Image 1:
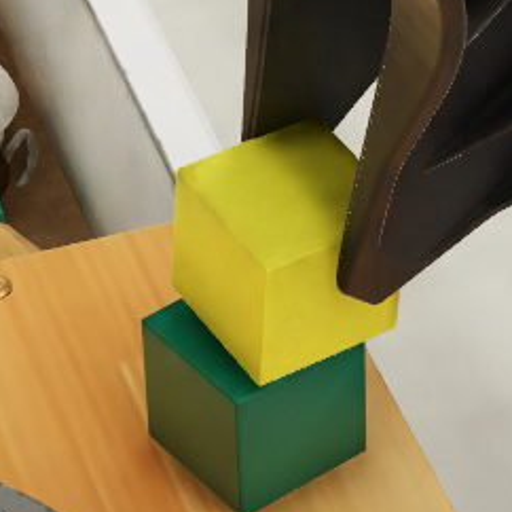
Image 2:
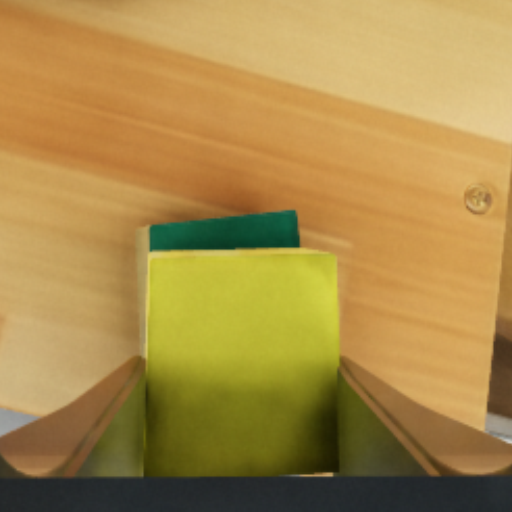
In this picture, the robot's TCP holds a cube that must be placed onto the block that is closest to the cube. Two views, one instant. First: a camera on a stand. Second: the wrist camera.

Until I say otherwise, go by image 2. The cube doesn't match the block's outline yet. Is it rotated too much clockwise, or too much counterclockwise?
It's rotated too much clockwise.
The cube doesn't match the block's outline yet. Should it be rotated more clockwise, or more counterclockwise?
It should be rotated more counterclockwise.
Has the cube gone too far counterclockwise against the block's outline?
No
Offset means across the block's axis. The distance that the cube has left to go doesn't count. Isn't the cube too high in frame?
No
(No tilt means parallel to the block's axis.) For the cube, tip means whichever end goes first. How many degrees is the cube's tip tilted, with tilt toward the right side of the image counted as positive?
5°
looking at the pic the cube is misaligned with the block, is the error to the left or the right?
to the left
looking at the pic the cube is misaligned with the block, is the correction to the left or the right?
to the right
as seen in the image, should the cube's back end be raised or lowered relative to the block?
it should be raised.
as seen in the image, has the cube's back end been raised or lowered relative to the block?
it's been lowered.
